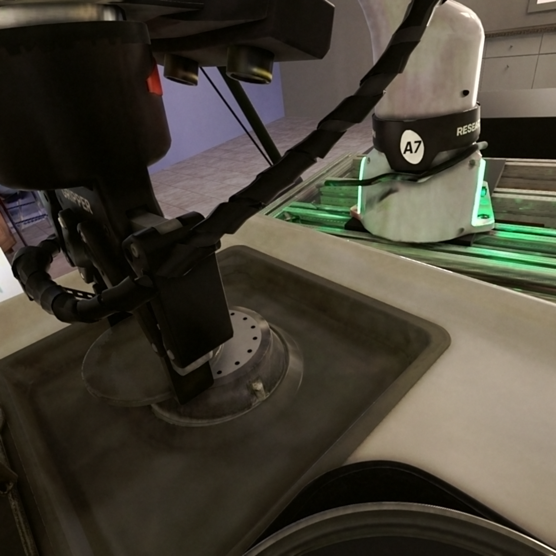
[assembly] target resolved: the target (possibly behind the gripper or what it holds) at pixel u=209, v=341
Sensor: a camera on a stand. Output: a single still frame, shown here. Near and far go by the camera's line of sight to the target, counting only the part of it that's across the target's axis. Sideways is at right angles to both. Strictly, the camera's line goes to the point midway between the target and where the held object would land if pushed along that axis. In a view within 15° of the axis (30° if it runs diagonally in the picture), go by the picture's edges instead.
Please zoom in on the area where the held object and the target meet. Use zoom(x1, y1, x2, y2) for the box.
zoom(30, 190, 370, 530)
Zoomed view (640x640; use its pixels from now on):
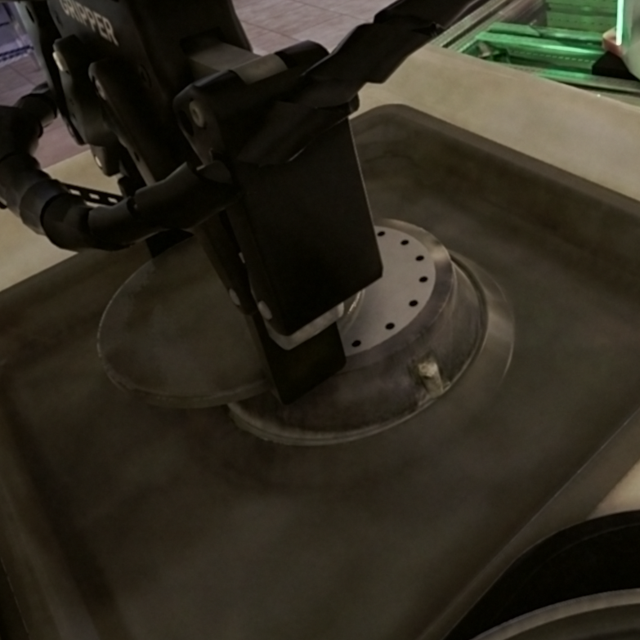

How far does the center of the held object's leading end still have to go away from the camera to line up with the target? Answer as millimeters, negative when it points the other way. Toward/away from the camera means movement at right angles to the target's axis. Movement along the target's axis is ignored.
2.3

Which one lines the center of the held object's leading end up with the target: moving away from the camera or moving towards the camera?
Away

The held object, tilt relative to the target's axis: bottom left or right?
Left

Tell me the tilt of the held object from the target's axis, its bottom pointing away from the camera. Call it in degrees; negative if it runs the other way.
1.3

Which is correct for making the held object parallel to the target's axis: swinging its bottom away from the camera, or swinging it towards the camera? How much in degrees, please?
1.3° towards
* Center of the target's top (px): (337, 285)
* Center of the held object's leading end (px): (237, 304)
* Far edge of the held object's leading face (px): (221, 235)
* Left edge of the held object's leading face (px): (101, 350)
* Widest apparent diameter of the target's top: 203 px
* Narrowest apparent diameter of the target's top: 125 px
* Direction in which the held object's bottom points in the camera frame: [0.09, 0.84, 0.53]
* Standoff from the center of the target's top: 8.9 mm
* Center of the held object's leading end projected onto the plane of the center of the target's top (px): (245, 324)
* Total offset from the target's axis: 31.8 mm
